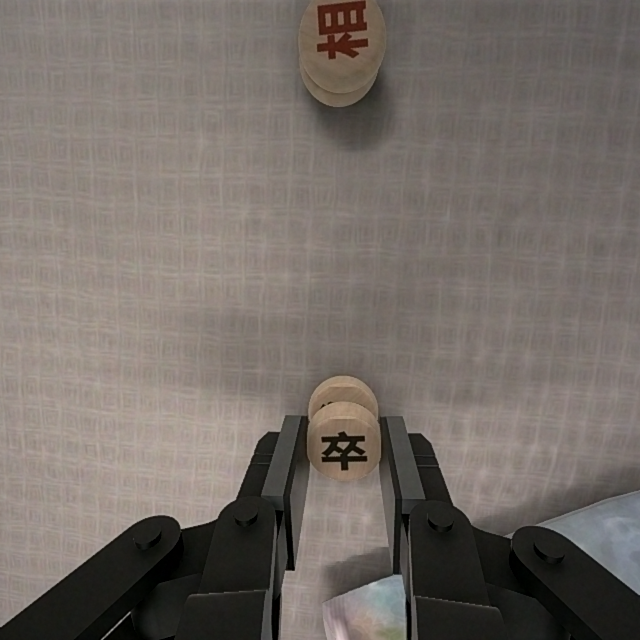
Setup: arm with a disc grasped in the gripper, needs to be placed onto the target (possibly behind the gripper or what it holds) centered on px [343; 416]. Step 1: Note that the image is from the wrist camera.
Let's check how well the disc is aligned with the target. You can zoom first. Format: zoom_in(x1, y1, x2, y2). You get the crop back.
zoom_in(280, 330, 450, 500)
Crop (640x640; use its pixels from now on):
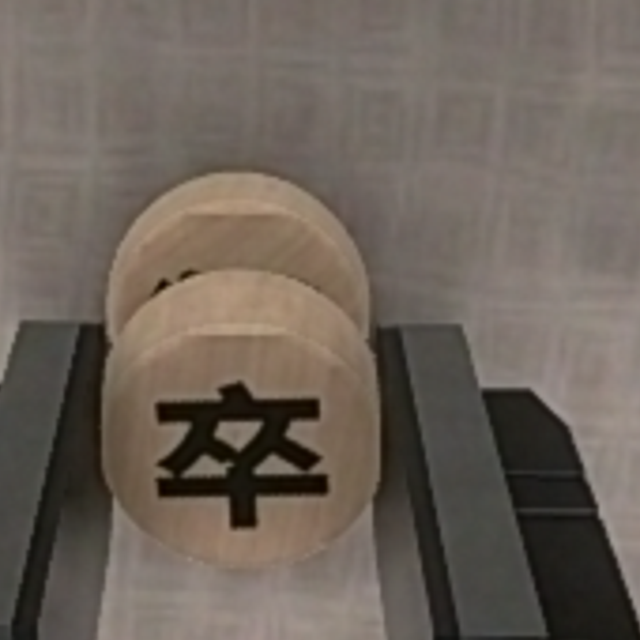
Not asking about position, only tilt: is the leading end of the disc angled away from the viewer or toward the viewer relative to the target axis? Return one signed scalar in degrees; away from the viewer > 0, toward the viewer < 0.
-8
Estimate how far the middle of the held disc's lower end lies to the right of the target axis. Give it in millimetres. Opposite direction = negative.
0.5
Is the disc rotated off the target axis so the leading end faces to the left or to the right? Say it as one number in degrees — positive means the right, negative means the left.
0
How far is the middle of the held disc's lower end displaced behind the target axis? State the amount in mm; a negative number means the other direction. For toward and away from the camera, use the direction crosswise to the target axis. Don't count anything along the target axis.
3.2
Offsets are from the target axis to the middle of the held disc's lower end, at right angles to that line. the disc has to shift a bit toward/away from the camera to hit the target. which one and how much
toward, 3.2 mm
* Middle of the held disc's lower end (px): (241, 381)
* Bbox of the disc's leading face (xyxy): [108, 262, 375, 494]
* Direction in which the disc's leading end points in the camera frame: [0.07, -0.30, 0.95]
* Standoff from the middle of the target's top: 4.4 mm
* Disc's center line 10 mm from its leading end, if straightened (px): (240, 434)
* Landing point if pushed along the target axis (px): (241, 360)
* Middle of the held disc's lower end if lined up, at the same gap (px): (236, 347)
